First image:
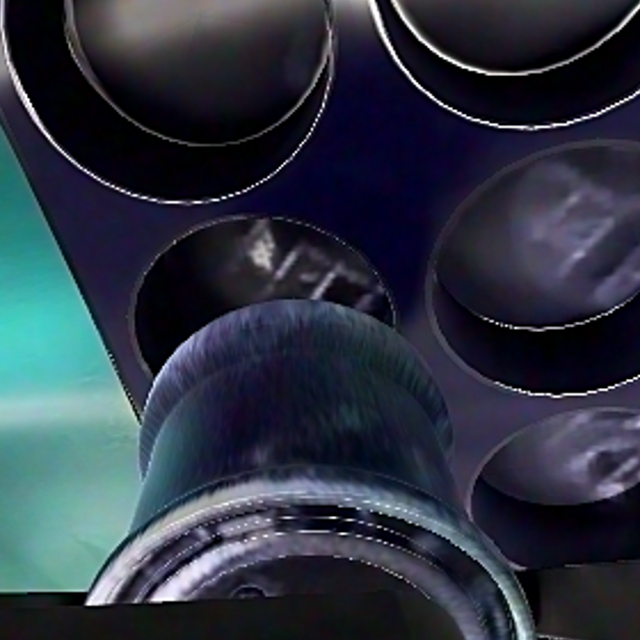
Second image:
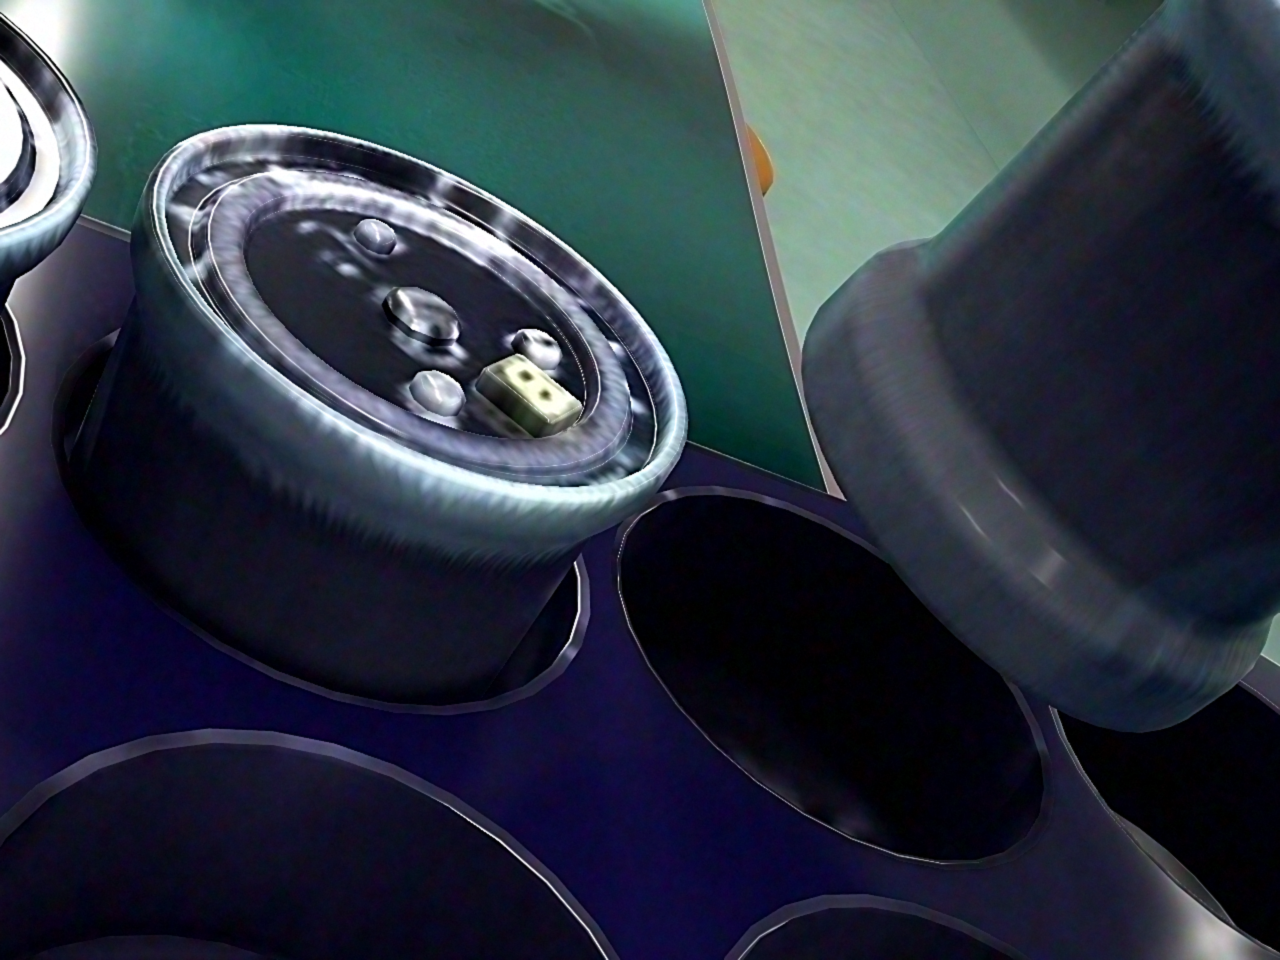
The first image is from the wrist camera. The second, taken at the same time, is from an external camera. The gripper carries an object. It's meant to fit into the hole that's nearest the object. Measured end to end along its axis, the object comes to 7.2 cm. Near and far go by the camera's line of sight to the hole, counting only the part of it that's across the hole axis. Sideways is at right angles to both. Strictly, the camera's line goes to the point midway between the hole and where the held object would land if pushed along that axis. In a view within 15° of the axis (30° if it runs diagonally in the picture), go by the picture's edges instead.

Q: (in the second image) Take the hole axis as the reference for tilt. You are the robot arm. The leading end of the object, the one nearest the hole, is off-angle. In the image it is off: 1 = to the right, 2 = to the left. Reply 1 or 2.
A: 2

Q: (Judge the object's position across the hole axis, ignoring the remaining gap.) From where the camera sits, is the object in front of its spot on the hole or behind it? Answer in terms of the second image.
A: in front

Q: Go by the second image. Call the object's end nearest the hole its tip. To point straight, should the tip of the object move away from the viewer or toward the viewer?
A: toward

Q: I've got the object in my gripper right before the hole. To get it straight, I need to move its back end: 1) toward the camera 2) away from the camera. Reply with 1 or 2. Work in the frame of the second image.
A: 2

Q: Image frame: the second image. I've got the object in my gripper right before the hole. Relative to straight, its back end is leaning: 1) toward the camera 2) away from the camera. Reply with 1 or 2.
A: 1

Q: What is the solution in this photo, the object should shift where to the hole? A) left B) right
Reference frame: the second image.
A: A

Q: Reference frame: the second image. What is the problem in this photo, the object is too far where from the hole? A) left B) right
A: B
